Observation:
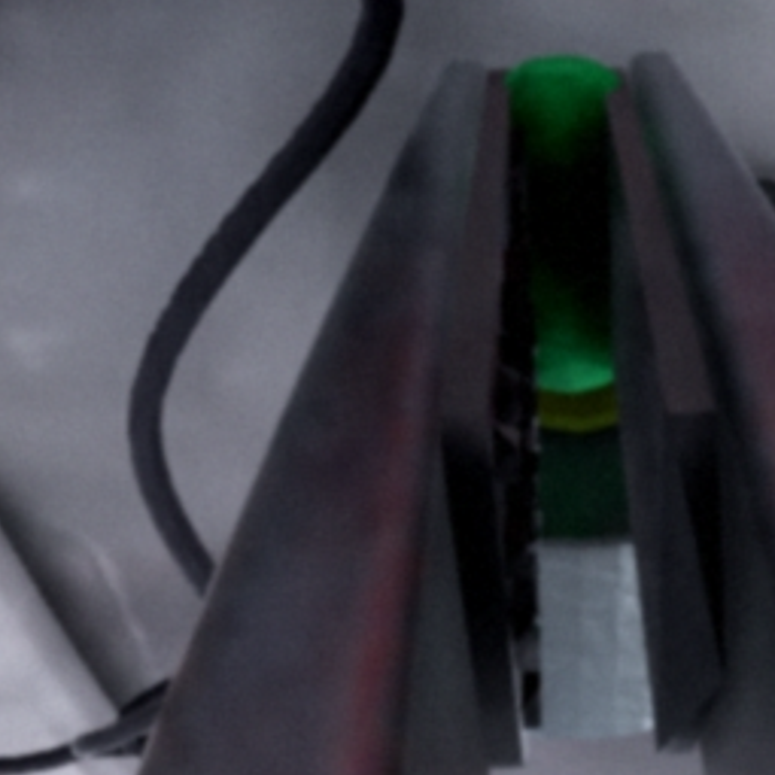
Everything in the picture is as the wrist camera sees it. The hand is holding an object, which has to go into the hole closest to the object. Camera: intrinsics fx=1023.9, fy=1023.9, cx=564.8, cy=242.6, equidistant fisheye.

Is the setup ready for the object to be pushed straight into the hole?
Not yet. Tilt the object's tail end 4 deg toward the viewer, pivoting on its leading end. Move the object 10.3 mm away from the viewer. Then push it straight in.
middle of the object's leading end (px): (571, 374)
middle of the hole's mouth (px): (574, 368)
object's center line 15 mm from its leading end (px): (564, 221)
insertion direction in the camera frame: [0.01, 0.88, 0.48]
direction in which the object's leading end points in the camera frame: [0.04, 0.91, 0.41]
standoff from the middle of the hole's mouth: 6.7 mm
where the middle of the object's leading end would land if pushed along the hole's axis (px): (572, 431)
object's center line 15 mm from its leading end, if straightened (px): (569, 227)
